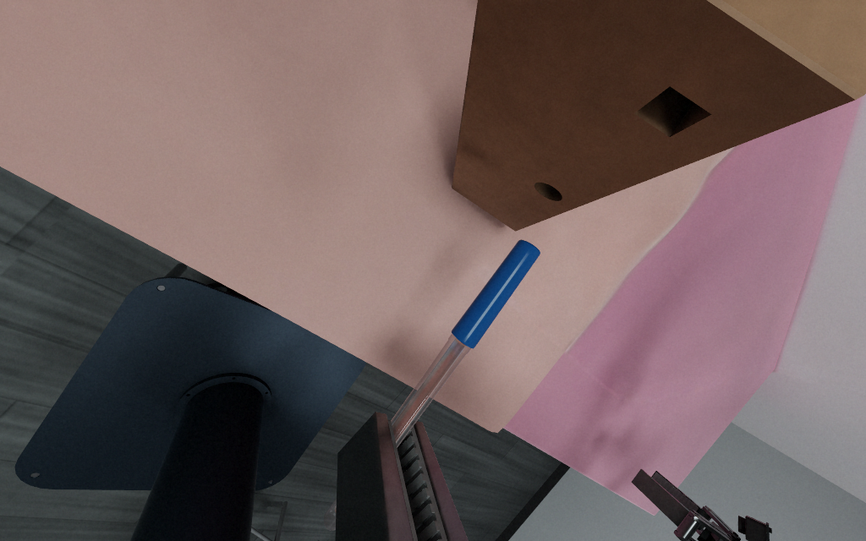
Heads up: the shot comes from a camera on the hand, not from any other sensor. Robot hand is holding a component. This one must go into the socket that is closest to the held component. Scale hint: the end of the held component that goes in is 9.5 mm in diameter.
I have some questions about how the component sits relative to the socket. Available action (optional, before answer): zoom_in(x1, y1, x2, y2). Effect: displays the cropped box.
zoom_in(440, 160, 620, 340)
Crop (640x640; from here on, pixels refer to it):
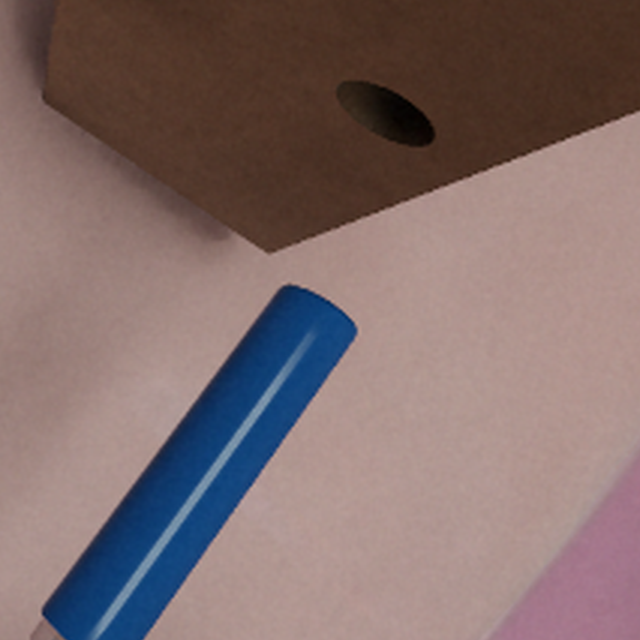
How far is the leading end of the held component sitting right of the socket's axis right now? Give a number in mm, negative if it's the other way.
6
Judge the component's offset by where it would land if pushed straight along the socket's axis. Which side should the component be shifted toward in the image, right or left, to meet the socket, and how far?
Left, 6 mm
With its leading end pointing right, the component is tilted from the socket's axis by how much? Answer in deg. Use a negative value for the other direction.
1
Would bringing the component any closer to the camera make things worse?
Yes
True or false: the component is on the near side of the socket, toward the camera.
True
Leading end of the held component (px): [322, 305]
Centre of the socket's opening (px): [384, 114]
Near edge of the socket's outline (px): [396, 93]
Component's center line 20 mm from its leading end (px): [202, 470]
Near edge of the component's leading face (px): [329, 297]
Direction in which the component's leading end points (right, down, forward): [0.58, -0.82, -0.04]
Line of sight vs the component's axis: 77 degrees
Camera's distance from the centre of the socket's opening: 11.5 cm
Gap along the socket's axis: 22 mm
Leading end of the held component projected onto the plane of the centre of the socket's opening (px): [454, 115]
